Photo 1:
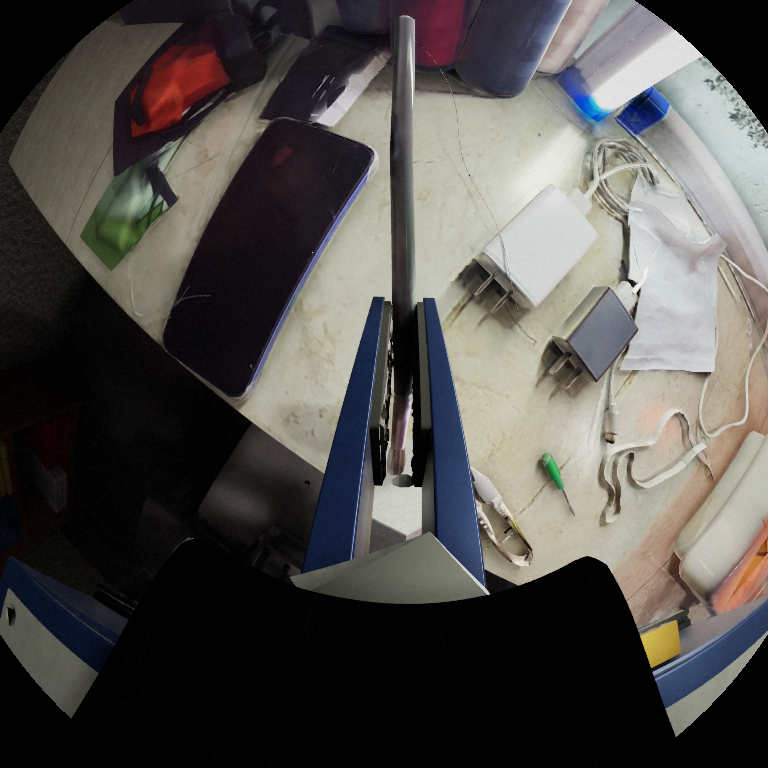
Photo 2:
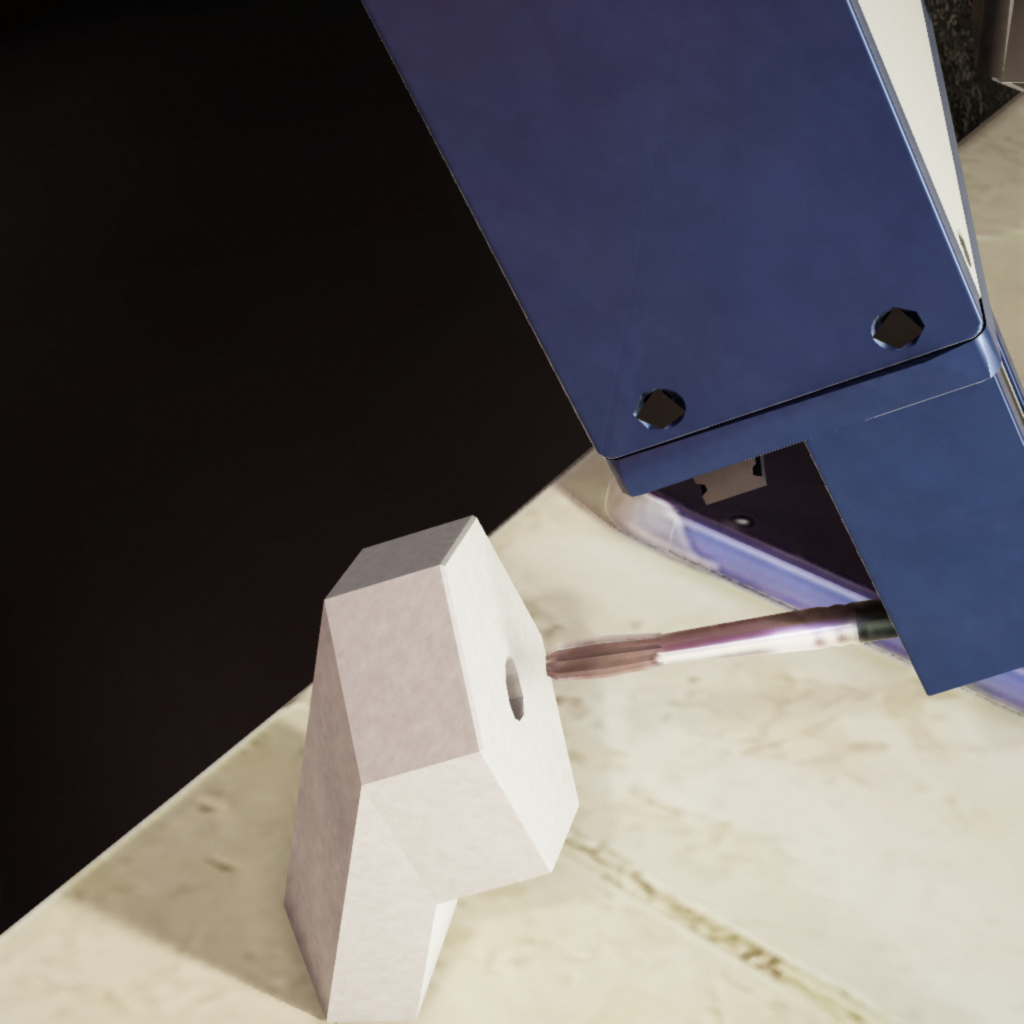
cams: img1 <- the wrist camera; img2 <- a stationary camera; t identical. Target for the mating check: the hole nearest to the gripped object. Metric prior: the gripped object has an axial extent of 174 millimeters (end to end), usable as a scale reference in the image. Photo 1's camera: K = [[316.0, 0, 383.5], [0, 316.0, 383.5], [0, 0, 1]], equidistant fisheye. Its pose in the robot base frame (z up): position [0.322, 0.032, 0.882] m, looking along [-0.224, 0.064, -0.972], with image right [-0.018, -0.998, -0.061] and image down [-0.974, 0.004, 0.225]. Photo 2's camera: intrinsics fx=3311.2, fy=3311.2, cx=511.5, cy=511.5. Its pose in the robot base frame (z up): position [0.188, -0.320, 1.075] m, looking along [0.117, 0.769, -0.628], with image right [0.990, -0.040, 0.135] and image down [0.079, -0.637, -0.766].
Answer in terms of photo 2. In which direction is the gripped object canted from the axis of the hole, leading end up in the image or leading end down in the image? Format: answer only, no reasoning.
up

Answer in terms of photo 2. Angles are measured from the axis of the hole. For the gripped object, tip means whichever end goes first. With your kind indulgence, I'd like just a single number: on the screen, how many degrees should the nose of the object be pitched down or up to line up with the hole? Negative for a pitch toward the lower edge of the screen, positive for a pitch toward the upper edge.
-8°

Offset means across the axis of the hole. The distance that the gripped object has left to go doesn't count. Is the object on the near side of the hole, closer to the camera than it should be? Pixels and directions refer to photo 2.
No

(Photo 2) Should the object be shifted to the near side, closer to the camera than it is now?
Yes

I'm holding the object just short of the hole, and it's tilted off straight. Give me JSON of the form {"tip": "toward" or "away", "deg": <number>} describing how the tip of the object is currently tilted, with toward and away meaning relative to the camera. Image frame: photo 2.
{"tip": "toward", "deg": 6}

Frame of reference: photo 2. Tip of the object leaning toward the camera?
Yes
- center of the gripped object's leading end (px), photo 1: x=395, y=474
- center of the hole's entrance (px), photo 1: x=403, y=480
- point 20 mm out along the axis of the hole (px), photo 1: x=405, y=456
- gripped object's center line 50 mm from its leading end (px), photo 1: x=399, y=378
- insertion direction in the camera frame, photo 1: [0.02, 0.74, 0.67]
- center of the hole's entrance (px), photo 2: x=514, y=689
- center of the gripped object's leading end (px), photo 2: x=546, y=664
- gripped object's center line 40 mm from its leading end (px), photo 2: x=820, y=625
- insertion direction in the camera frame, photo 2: [-0.93, 0.28, 0.23]
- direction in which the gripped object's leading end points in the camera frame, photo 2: [-0.98, 0.14, 0.13]
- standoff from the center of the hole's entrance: 0.0048 m
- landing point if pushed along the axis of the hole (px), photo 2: x=515, y=673
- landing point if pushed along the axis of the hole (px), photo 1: x=395, y=479

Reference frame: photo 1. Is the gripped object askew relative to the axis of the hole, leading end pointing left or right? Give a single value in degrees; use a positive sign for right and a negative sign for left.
-1

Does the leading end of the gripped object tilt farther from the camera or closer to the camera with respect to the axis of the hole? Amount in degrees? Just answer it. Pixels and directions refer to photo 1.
closer, 10 degrees

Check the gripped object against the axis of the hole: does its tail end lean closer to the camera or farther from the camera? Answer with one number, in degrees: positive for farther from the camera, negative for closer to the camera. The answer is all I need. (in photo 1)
10
